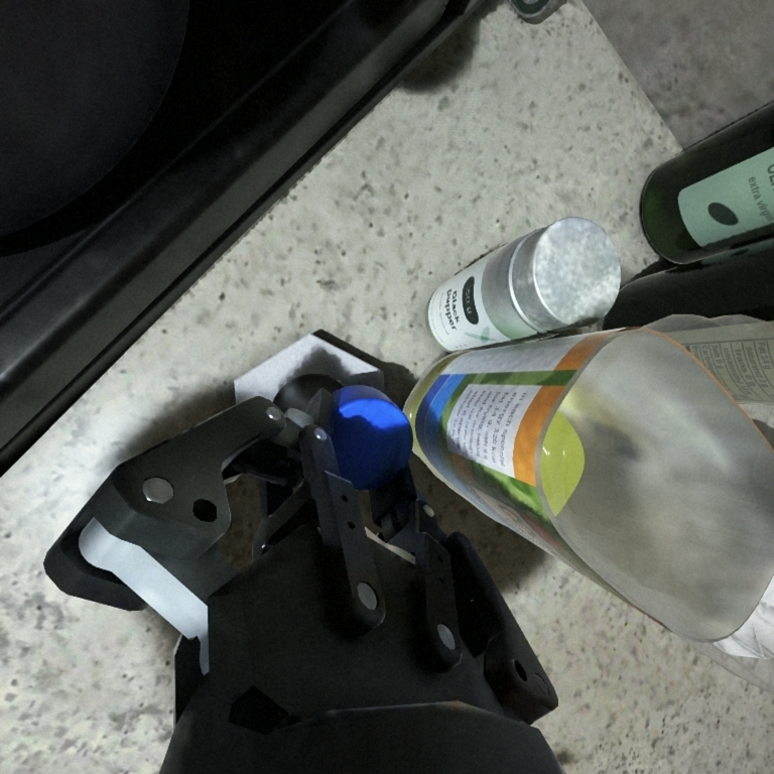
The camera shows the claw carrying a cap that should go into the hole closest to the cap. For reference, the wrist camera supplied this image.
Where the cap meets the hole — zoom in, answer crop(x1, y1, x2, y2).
crop(230, 280, 530, 580)
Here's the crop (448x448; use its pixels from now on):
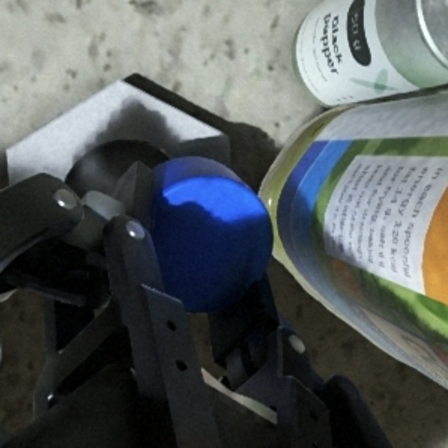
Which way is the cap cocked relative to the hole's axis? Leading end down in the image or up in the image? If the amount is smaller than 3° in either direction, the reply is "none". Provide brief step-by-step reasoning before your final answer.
Leading end at [187, 217]
20 mm back along its center line: [200, 240]
If it were straight, that would be at [201, 226]
The difference has a component of 14.5 px down in the image
At about 3.41 px/mm, that's 14.5 / 3.41 = 4.3 mm
Its tail end leans asin(4.3 / 20) = 12° that way, so its leading end points up in the image
Final answer: up
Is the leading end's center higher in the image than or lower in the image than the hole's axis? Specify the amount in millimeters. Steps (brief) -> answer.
Leading end at [187, 217], hole at [128, 205]
Gap along the axis ≈ 18.5 mm
Pushed straight in, it lands at [177, 211]
Its miss has a component of 7.5 px down in the image
Scale that way ≈ 2.82 px/mm
Offset = 7.5 / 2.82 = 2.7 mm
Final answer: lower, 2.7 mm
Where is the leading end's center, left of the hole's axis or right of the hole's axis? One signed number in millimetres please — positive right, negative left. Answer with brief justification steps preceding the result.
Leading end at [187, 217], hole at [128, 205]
Gap along the axis ≈ 18.5 mm
Pushed straight in, it lands at [177, 211]
Its miss has a component of 49.4 px right
Scale that way ≈ 2.83 px/mm
Offset = 49.4 / 2.83 = 17.5 mm
Final answer: +17.5
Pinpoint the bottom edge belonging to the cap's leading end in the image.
[185, 277]
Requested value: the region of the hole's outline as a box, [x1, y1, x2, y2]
[58, 139, 193, 271]
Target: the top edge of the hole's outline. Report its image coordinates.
[128, 138]
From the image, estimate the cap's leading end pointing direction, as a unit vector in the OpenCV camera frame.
[-0.27, -0.24, 0.93]
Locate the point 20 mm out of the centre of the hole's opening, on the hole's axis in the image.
[134, 212]
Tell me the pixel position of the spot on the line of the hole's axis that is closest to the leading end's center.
[133, 211]
